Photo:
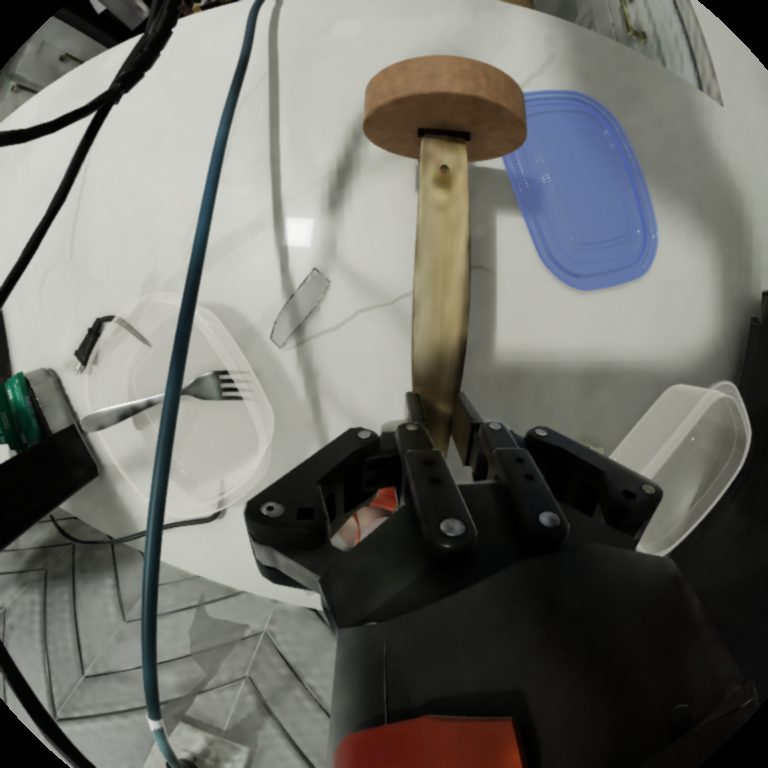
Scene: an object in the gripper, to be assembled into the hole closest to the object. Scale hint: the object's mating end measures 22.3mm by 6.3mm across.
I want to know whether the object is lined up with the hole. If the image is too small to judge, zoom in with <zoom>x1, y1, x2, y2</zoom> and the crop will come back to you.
<zoom>340, 100, 550, 310</zoom>
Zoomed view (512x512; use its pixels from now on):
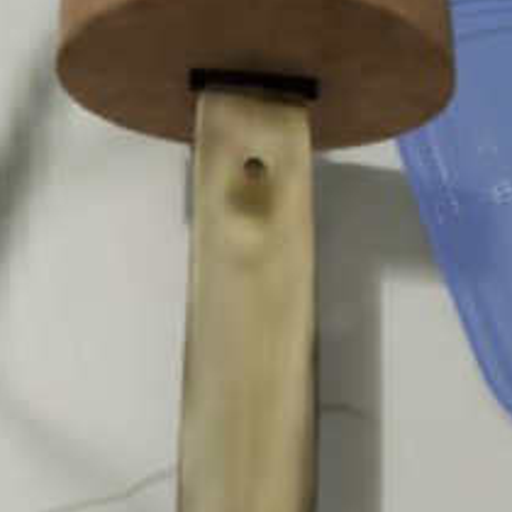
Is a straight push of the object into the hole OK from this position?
No. Roll the object 5 degrees counterclockwise, as seen from its tail end. Then push it straight in.
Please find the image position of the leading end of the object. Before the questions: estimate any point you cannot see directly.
[253, 91]
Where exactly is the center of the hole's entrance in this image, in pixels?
[255, 83]
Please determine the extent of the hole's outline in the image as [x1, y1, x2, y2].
[188, 67, 326, 100]
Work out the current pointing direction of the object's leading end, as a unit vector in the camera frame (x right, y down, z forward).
[0.06, -0.97, -0.25]
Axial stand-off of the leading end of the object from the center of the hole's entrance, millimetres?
2.1 mm
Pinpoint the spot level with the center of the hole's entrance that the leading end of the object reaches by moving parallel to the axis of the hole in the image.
[253, 82]
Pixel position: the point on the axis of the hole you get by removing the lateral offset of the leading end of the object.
[255, 92]
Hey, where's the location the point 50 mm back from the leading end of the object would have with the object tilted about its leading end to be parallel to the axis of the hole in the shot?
[249, 319]
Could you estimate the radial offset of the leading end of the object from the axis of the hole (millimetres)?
0.7 mm
